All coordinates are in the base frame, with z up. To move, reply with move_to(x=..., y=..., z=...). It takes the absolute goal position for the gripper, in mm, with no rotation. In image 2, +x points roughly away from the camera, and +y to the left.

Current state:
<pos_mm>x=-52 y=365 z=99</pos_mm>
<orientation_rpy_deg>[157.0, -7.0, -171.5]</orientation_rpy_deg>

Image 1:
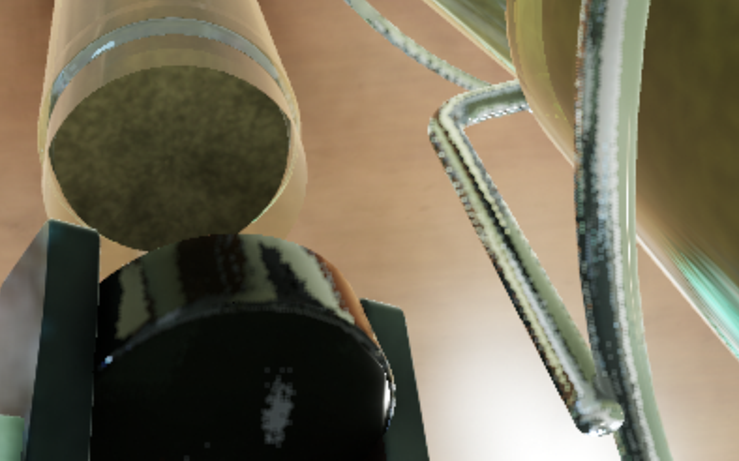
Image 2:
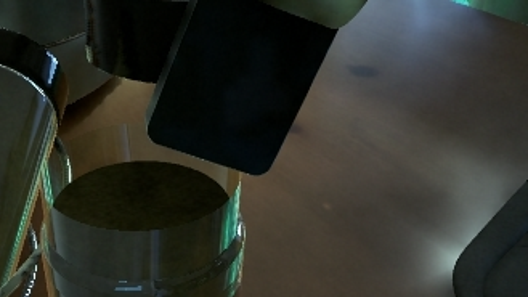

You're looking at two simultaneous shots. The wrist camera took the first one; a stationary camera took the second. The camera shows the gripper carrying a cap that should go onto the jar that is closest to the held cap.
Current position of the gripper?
x=-52 y=365 z=99

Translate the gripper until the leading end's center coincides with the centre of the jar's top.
move_to(x=-64, y=377, z=70)
